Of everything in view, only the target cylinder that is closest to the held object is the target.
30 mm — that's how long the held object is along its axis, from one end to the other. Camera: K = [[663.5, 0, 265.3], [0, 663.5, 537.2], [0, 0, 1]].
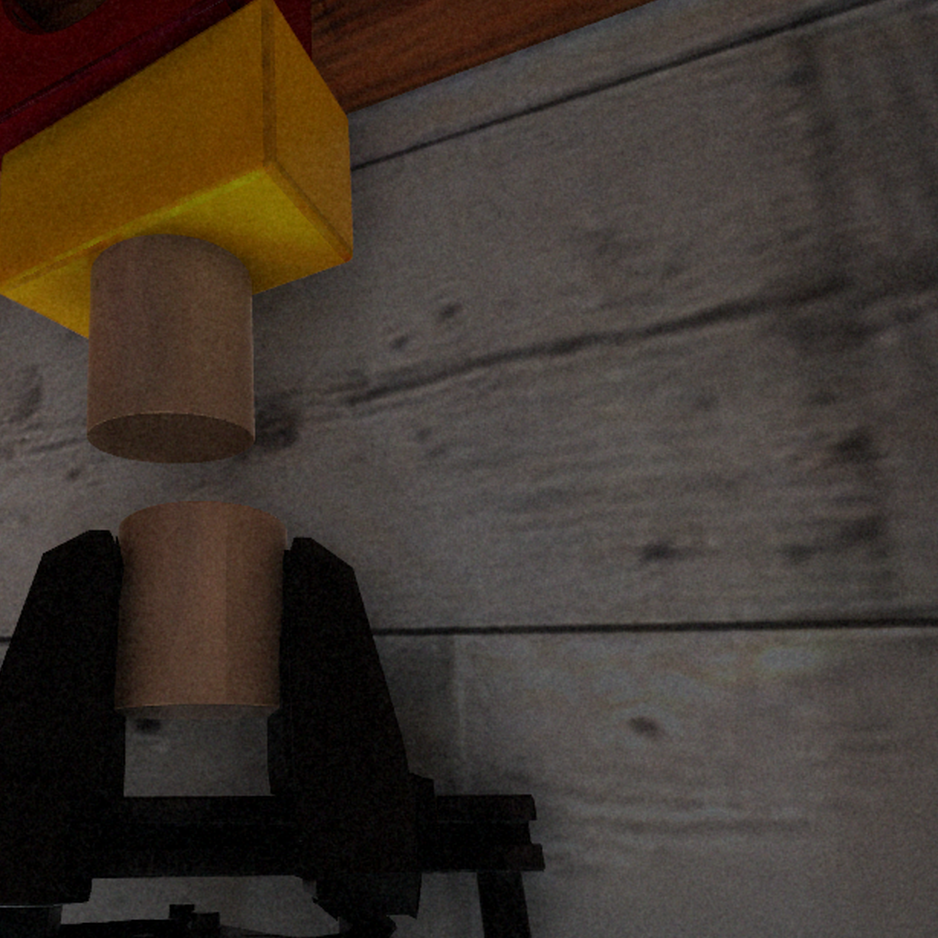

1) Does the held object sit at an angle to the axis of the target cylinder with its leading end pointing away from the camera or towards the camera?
Away

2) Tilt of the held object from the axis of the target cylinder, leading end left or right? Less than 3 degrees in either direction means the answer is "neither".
neither
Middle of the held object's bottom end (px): [203, 532]
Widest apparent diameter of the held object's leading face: 169 px
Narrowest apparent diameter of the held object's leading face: 57 px
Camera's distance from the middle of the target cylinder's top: 11.7 cm

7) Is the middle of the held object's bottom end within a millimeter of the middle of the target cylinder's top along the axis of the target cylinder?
No
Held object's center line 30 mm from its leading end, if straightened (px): [202, 710]
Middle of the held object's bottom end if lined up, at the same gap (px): [170, 529]
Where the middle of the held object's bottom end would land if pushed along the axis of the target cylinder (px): [203, 446]
